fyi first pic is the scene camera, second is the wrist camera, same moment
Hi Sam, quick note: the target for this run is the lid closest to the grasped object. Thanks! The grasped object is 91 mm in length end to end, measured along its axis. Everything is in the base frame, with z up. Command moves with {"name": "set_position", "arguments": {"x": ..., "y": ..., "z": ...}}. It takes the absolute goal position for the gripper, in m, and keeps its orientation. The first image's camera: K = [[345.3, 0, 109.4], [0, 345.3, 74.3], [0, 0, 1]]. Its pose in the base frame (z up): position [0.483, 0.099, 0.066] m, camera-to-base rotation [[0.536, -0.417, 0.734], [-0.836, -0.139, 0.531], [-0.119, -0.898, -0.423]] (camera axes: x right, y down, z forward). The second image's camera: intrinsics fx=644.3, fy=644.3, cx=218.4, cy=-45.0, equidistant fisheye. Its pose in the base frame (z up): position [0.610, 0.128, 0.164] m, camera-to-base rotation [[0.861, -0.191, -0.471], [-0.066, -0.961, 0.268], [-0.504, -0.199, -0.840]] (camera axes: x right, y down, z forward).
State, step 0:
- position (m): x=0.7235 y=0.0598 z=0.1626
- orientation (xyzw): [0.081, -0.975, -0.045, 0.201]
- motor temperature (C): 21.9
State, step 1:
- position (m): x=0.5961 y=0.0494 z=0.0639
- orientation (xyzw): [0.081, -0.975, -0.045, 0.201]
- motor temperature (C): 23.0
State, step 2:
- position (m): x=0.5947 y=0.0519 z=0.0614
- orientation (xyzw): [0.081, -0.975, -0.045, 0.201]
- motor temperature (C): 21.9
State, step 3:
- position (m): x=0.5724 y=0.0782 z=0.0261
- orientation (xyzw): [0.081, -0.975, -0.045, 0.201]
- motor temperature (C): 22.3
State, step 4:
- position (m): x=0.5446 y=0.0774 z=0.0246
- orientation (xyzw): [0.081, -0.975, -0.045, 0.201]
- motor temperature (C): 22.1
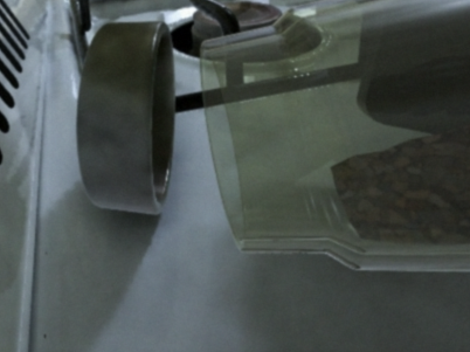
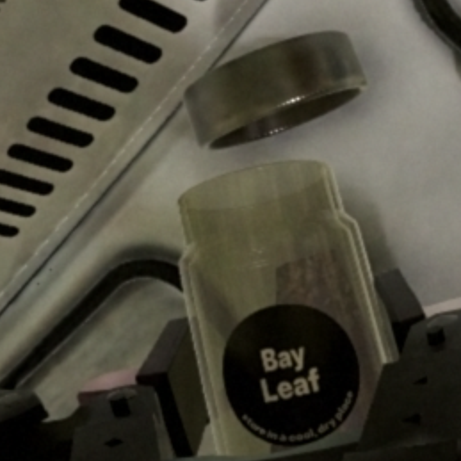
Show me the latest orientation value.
[0.081, -0.975, -0.045, 0.201]
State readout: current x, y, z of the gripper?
x=0.5446 y=0.0774 z=0.0246
